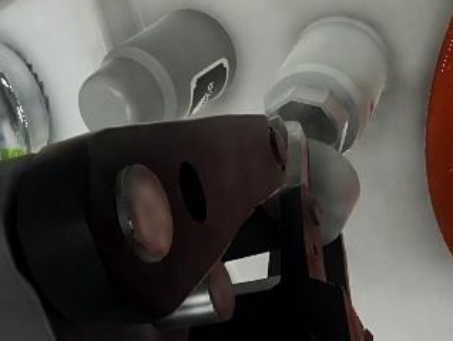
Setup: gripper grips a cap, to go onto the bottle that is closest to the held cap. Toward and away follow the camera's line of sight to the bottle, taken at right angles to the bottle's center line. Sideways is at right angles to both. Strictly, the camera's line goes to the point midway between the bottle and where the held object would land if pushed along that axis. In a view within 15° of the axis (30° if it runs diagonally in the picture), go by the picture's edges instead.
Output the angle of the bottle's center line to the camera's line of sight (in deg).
32°
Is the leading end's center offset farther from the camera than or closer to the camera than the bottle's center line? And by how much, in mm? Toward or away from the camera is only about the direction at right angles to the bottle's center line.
farther, 8.0 mm
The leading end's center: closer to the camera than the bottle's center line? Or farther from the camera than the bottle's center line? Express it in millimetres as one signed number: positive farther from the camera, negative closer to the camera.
8.0
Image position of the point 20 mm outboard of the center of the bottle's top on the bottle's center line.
(281, 168)
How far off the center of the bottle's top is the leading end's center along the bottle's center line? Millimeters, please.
9.6 mm
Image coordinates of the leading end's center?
(306, 182)
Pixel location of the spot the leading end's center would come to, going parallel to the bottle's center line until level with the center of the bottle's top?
(314, 166)
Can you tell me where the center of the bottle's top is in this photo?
(301, 135)
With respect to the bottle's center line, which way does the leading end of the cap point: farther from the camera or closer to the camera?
closer
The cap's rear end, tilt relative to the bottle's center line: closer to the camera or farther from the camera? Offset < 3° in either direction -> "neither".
farther
